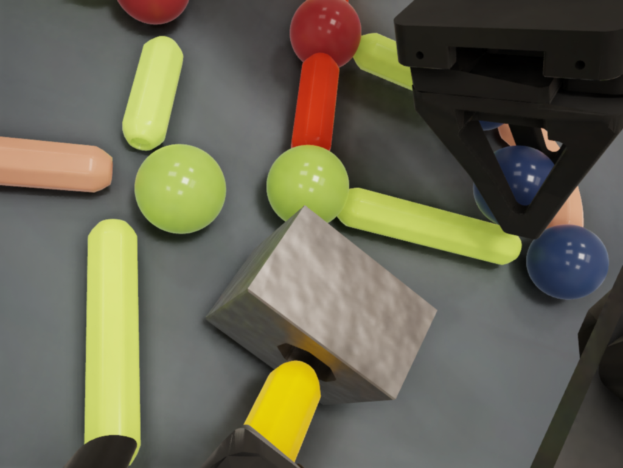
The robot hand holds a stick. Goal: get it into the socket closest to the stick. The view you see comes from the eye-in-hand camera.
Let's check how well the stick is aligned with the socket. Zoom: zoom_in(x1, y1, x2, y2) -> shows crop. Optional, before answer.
zoom_in(230, 310, 360, 440)
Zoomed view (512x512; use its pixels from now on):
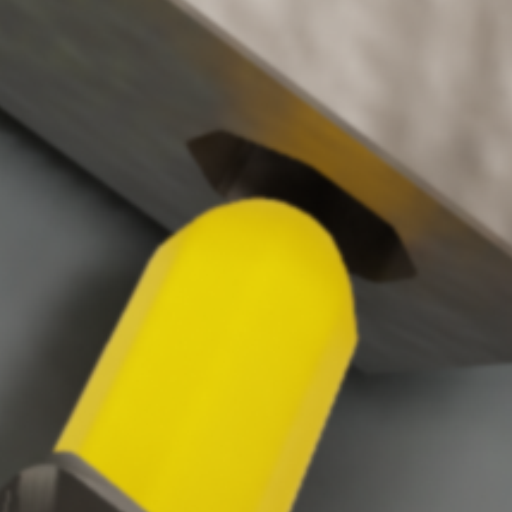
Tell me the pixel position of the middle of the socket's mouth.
(300, 208)
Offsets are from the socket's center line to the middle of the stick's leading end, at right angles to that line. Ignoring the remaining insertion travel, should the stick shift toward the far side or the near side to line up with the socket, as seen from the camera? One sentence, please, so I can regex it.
It should shift toward the near side.
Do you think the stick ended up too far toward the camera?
No
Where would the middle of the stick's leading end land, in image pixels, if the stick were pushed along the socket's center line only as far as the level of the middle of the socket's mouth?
(296, 213)
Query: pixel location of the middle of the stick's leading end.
(280, 241)
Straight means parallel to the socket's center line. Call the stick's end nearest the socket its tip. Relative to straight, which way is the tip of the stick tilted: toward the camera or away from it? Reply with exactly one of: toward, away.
away
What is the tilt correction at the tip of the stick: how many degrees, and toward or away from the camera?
21° toward the camera
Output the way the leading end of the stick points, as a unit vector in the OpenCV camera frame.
[0.33, -0.57, 0.76]
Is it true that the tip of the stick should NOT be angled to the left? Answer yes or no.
yes
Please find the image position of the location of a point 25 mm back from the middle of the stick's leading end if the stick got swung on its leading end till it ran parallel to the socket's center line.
(131, 500)
